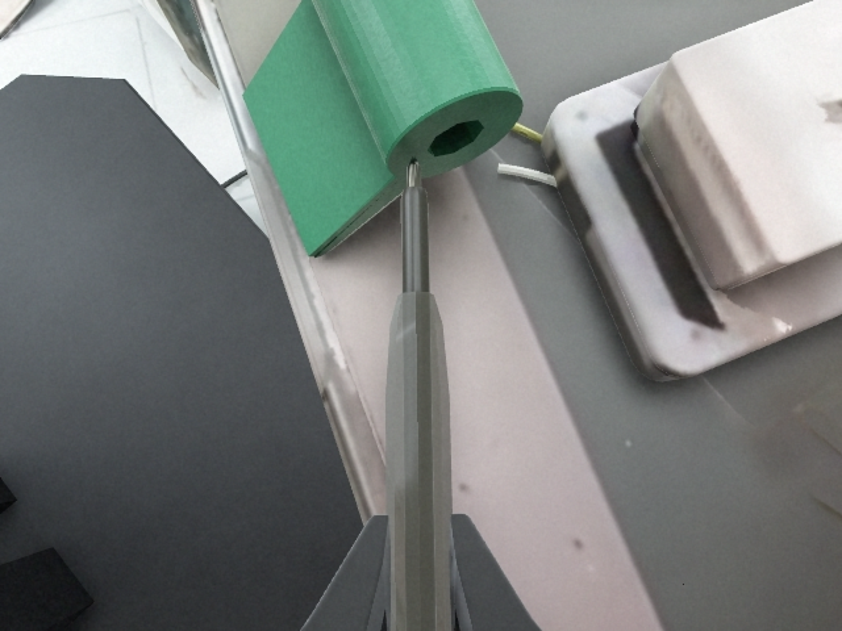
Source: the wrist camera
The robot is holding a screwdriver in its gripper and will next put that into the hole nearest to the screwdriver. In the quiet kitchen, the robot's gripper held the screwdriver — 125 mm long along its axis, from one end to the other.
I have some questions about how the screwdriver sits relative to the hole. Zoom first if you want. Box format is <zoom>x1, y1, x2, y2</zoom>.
<zoom>270, 50, 540, 320</zoom>
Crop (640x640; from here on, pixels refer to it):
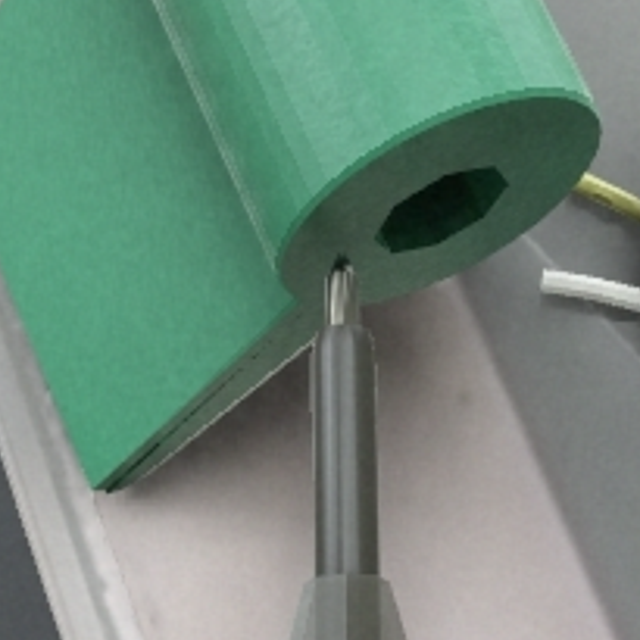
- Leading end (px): [341, 247]
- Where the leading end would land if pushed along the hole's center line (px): [340, 243]
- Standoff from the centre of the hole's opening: 0.4 mm
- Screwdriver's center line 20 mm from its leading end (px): [345, 467]
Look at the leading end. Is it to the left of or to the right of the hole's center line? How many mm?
9.2 mm left
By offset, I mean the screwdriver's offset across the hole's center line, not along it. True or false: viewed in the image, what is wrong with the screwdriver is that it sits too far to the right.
False
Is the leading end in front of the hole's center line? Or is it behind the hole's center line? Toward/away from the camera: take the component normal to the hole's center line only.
In front
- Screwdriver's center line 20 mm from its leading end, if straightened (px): [434, 449]
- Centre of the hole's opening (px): [441, 211]
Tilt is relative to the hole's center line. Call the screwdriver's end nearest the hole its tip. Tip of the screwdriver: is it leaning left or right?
Right.
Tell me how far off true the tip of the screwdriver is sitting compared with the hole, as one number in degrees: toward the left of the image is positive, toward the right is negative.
-22°
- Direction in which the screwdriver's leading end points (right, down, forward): [-0.02, -0.98, 0.17]
